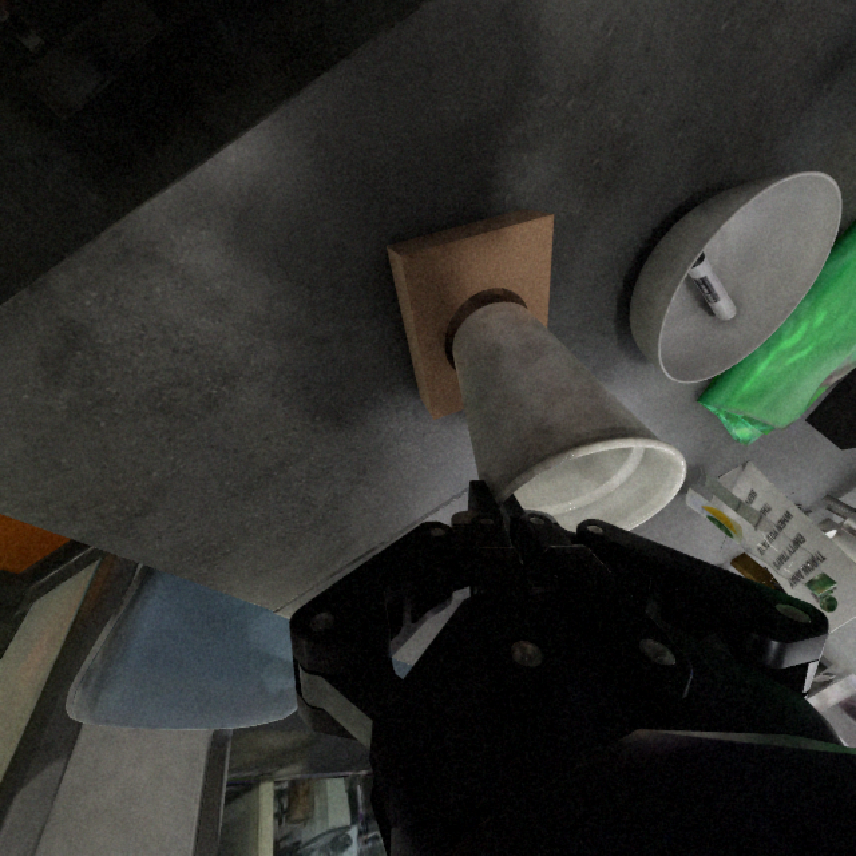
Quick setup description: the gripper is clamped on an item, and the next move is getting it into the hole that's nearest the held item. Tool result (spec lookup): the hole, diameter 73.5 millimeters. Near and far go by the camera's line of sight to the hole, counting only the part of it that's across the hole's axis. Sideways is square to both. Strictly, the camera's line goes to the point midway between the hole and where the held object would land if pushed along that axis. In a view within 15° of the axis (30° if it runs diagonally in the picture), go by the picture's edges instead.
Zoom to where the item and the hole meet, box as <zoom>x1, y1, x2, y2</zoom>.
<zoom>350, 150, 790, 590</zoom>
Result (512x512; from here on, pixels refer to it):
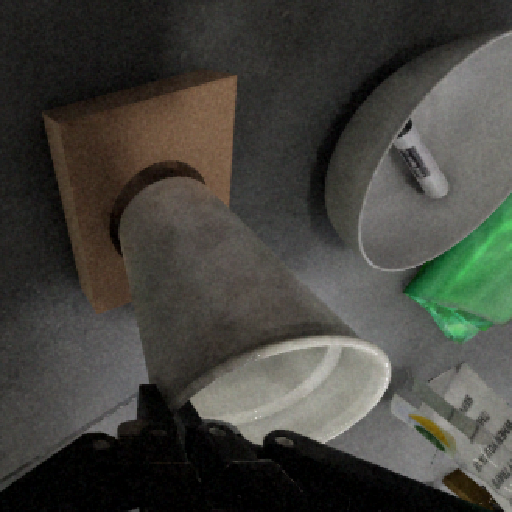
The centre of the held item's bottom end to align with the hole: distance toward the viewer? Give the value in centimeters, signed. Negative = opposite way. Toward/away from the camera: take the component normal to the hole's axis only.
0.0
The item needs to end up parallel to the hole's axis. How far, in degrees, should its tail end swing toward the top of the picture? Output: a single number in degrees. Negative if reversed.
12.8
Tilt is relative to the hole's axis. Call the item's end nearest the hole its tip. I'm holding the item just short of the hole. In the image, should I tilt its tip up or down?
Down
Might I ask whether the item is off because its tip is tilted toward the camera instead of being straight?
No
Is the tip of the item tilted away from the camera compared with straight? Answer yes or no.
yes
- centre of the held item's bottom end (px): [167, 223]
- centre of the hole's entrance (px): [160, 217]
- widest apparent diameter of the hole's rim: 115 px
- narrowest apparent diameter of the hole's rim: 88 px
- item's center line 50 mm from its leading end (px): [191, 270]
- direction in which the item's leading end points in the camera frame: [-0.14, -0.70, 0.70]
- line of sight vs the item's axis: 36.0 deg
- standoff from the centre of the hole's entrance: 1.1 cm
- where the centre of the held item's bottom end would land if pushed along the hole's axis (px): [159, 217]
